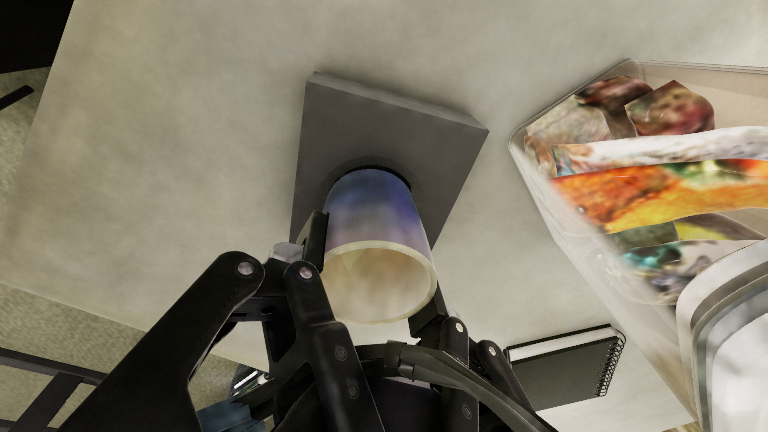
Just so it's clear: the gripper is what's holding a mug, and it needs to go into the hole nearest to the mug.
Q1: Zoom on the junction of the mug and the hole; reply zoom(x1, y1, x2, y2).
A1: zoom(250, 100, 470, 320)
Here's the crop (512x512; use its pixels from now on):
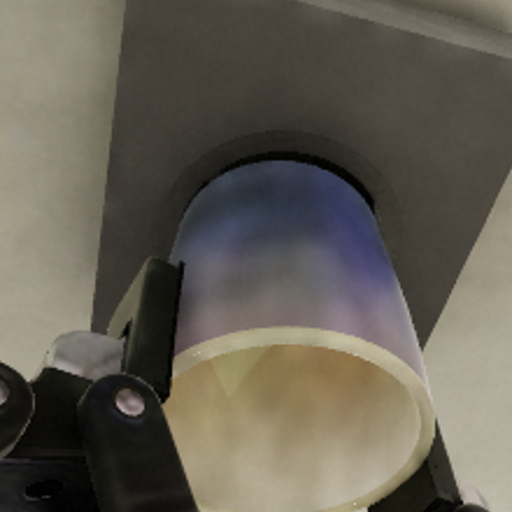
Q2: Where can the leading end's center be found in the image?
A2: (279, 243)
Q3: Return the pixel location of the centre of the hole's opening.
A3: (282, 245)
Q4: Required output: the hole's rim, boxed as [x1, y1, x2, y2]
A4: [178, 151, 382, 324]
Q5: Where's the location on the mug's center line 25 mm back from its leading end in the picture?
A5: (280, 303)
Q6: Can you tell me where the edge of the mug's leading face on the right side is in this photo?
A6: (375, 239)
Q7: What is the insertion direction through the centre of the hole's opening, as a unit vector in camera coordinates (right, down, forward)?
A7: [-0.07, -0.57, 0.82]
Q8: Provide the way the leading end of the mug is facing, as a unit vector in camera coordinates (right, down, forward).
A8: [-0.05, -0.63, 0.78]
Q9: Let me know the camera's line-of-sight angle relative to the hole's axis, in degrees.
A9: 32.9 degrees
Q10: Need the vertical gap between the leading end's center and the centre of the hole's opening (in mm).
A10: 6 mm
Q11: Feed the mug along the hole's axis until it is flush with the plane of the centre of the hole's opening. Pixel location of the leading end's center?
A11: (278, 231)
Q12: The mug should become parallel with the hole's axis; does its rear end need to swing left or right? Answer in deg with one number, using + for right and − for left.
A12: 1.3
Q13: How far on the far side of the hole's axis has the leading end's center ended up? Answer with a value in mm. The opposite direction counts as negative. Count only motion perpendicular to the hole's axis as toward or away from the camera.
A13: -5
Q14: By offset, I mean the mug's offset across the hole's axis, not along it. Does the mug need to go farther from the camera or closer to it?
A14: Farther from the camera, by 5 mm.
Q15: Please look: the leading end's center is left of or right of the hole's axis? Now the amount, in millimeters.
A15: left, 1 mm
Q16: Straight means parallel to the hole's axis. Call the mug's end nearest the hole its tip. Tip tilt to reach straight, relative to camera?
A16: 3.7° away from the camera.
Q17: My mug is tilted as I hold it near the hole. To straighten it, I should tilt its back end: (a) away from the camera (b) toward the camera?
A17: b
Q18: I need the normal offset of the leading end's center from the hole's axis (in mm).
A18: 5 mm
